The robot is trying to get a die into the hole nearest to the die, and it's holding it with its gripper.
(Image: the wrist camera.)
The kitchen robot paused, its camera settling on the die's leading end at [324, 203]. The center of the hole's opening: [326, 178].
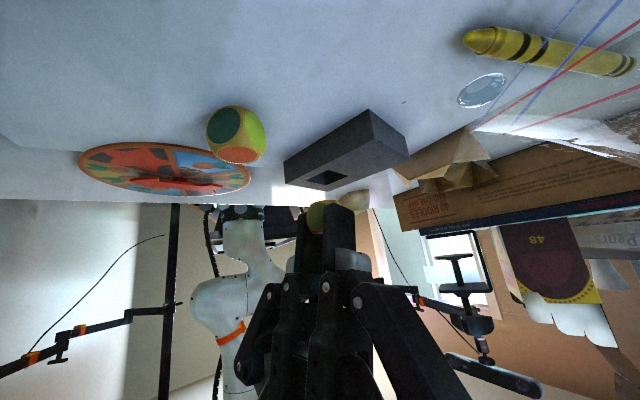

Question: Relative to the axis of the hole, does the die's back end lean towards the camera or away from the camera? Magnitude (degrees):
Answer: Towards, 1°
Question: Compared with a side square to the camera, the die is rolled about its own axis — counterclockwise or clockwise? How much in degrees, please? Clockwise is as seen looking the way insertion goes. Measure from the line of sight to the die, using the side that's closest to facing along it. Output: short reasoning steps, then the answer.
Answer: Across its leading end, its midline runs from [312, 206] to [337, 200]
Square to the camera, that would run from [310, 205] to [338, 201]
So it's rolled about 26° counterclockwise
So: Counterclockwise, 26°
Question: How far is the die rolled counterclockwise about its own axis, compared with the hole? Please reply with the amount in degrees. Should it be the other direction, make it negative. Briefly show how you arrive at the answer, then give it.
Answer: Across its leading end, its midline runs from [312, 206] to [337, 200]
Matched to the hole, that would run from [314, 206] to [335, 199]
So it's rolled about 15° clockwise
So: -15
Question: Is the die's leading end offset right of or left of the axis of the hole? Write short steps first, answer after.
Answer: Leading end at [324, 203], hole at [326, 178]
Gap along the axis ≈ 17.1 mm
Pushed straight in, it lands at [321, 179]
Its miss has a component of 5.8 px left
Scale that way ≈ 1.46 px/mm
Offset = 5.8 / 1.46 = 4.0 mm
So: Left
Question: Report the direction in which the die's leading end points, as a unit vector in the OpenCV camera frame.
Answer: [-0.12, -0.96, 0.26]
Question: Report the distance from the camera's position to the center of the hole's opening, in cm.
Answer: 14.4 cm
